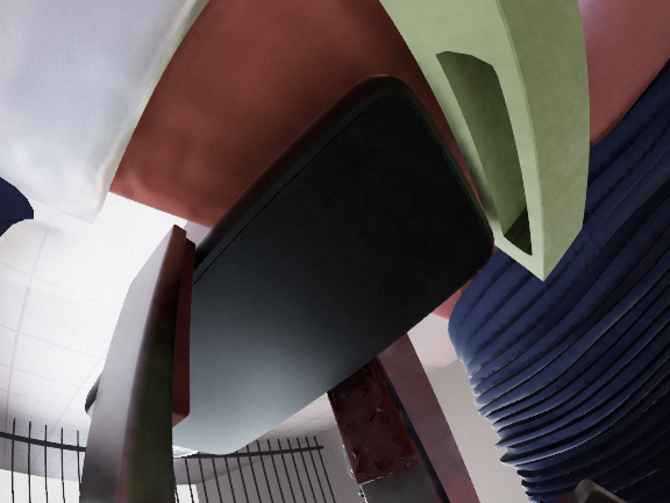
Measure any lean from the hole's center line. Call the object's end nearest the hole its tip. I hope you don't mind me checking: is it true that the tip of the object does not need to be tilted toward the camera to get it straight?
Yes
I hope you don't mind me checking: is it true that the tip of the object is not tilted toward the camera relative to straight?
No
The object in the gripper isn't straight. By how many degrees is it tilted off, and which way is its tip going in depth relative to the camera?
5°, tip toward the camera
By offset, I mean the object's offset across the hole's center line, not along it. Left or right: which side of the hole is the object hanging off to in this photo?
left
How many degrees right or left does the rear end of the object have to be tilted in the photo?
7° right.
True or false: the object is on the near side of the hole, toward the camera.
False
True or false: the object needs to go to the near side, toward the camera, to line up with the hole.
True
